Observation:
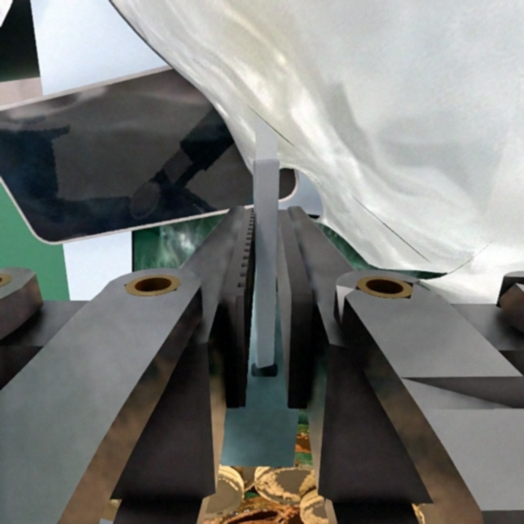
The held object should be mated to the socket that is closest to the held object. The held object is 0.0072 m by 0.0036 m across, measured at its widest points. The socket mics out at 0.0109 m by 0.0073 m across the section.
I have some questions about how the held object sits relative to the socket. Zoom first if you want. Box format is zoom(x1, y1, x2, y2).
zoom(210, 290, 310, 390)
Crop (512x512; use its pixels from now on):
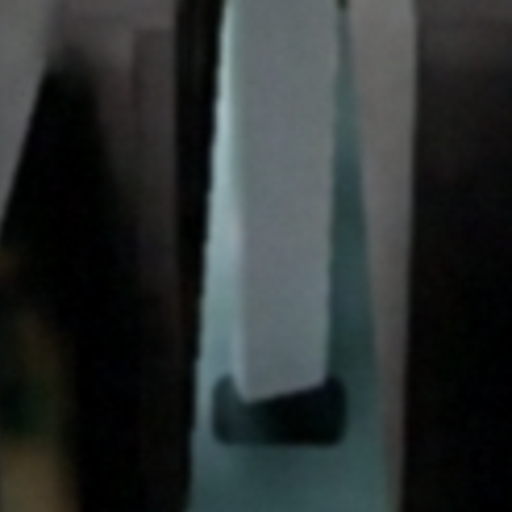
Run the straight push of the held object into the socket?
Not yet. Turn the held object 17° clockwise, as seen from its rear end. Then push it straight in.
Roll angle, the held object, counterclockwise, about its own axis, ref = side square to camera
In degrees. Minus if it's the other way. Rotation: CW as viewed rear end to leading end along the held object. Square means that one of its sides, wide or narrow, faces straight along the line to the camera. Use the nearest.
18
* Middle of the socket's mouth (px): (279, 409)
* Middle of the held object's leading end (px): (279, 381)
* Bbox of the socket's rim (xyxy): [210, 373, 348, 446]
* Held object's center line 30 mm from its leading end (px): (281, 87)
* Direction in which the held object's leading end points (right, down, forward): [0.00, 0.84, 0.54]
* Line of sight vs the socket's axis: 42°
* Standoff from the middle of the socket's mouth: 3.3 mm
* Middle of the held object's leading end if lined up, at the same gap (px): (279, 380)
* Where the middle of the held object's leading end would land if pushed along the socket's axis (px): (278, 409)
